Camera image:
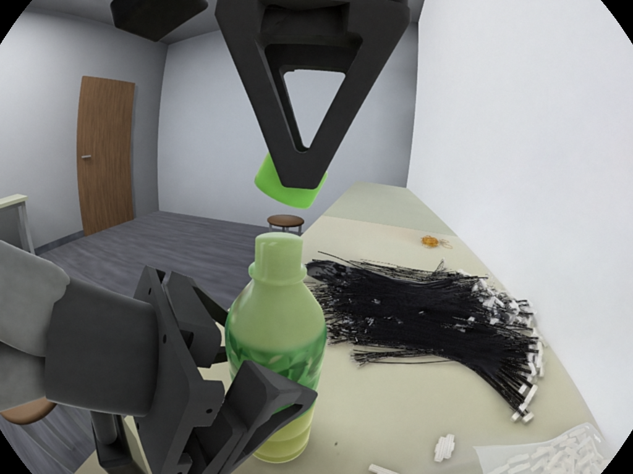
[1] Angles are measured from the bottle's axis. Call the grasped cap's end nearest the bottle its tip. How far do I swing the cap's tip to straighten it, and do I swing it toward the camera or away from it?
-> 8°, toward the camera

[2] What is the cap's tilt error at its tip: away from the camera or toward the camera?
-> The tip is off by 8° away from the camera.

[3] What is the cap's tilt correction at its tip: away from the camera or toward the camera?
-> The tip needs 8° toward the camera.

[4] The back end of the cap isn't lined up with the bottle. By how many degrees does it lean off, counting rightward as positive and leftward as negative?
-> +22°

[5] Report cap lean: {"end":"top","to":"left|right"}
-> {"end":"top","to":"right"}
